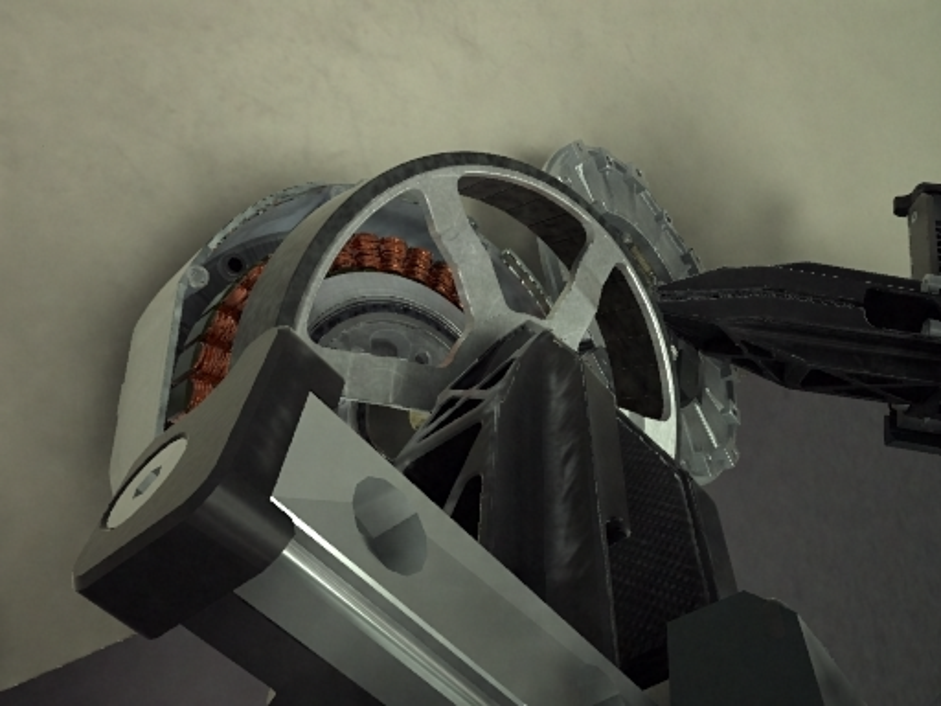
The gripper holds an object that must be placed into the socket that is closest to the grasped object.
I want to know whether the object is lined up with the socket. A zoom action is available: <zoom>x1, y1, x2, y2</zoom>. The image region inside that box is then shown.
<zoom>310, 330, 500, 520</zoom>
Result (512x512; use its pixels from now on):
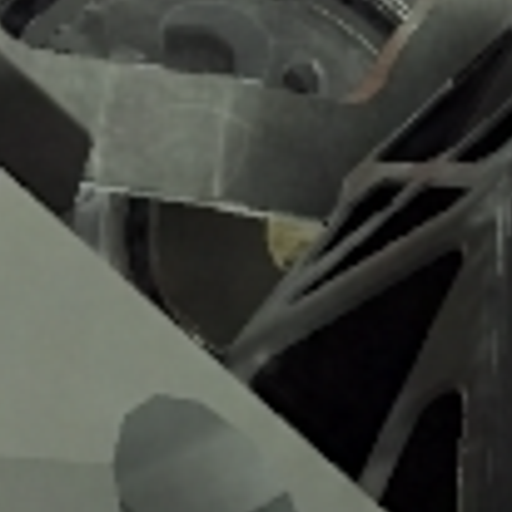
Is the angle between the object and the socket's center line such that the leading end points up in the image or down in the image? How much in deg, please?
up, 8 deg
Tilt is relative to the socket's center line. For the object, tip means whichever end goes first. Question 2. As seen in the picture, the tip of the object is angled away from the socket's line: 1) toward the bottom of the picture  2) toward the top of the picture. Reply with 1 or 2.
2
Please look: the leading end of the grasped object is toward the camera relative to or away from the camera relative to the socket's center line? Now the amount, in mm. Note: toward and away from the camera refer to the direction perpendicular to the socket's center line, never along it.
away, 2 mm
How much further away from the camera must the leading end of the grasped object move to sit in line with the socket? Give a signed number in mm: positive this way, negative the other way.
-2
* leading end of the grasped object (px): (303,233)
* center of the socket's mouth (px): (252,246)
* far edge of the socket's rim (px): (335,215)
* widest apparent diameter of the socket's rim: 216 px
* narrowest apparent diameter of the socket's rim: 180 px
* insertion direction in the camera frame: [-0.59, 0.26, 0.77]
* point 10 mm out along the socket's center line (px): (332,216)
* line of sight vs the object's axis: 34 deg
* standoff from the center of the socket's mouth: 3 mm
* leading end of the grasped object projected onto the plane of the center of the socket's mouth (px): (281,241)
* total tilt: 9 deg
